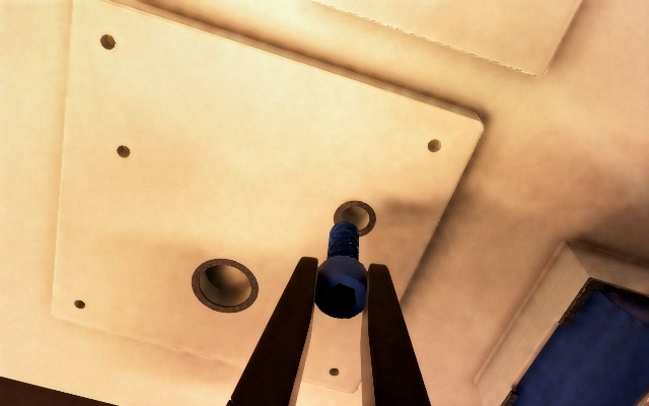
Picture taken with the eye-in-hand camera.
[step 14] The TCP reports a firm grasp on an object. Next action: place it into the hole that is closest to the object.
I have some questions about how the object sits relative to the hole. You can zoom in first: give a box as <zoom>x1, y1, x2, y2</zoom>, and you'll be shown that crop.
<zoom>280, 150, 440, 310</zoom>
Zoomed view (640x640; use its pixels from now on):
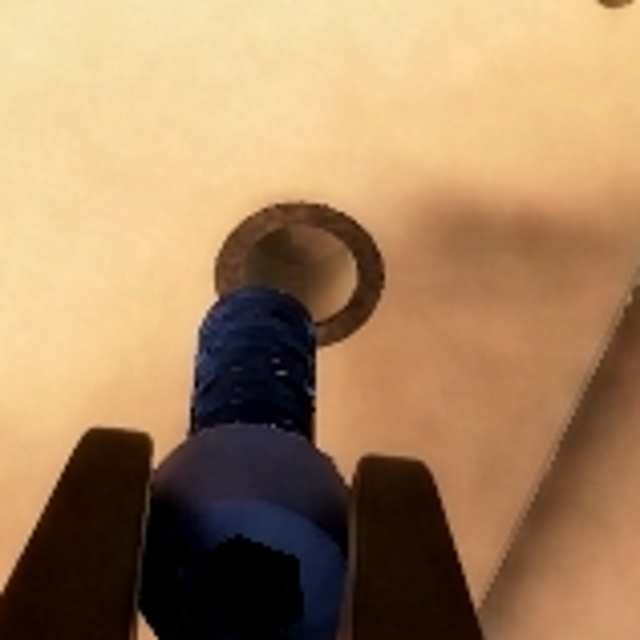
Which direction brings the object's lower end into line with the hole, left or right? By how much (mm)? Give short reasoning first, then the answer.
Leading end at (257, 337), hole at (298, 278)
Gap along the axis ≈ 11.9 mm
Pushed straight in, it lands at (259, 253)
Its miss has a component of 39.4 px left
Scale that way ≈ 13.45 px/mm
Offset = 39.4 / 13.45 = 2.9 mm
Answer: 2.9 mm right
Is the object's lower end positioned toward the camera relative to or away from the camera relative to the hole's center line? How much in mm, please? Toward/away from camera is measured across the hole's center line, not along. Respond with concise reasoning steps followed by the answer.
Leading end at (257, 337), hole at (298, 278)
Gap along the axis ≈ 11.9 mm
Pushed straight in, it lands at (259, 253)
Its miss has a component of 23.9 px toward the camera
Scale that way ≈ 11.8 px/mm
Offset = 23.9 / 11.8 = 2.0 mm
Answer: 2.0 mm toward
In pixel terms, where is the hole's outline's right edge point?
(358, 278)
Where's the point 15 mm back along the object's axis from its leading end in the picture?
(251, 464)
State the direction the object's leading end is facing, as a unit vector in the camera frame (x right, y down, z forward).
[0.06, -0.47, 0.88]
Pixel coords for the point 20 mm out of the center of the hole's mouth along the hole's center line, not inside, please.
(300, 428)
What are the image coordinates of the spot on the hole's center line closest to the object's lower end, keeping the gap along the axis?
(299, 362)
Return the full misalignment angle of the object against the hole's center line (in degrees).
1
